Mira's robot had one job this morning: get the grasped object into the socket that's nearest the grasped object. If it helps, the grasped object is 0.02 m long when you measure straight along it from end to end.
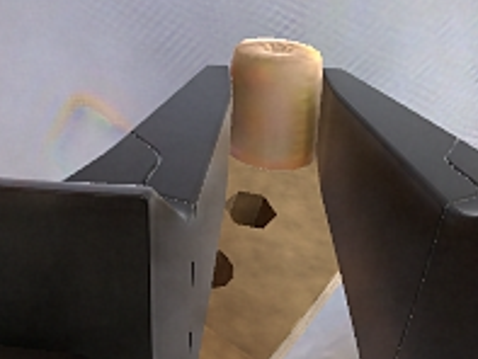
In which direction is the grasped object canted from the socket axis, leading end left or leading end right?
Right
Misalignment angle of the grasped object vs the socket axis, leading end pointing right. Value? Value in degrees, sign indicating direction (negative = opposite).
12
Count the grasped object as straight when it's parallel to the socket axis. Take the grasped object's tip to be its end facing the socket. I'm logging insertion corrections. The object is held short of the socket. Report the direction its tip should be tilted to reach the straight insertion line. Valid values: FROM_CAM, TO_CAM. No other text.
FROM_CAM
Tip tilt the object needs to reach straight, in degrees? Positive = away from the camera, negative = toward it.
+7°
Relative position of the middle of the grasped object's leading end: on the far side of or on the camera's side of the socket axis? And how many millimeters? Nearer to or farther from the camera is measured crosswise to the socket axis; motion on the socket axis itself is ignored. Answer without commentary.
Camera's side, 1.4 mm
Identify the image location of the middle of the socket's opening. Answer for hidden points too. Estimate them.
[194, 261]
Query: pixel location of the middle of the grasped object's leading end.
[269, 153]
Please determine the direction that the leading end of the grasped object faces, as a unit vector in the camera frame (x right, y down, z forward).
[-0.01, 0.93, 0.36]
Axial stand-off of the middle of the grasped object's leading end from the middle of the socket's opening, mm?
35.1 mm
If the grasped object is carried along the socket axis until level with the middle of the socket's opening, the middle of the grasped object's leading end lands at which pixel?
[225, 276]
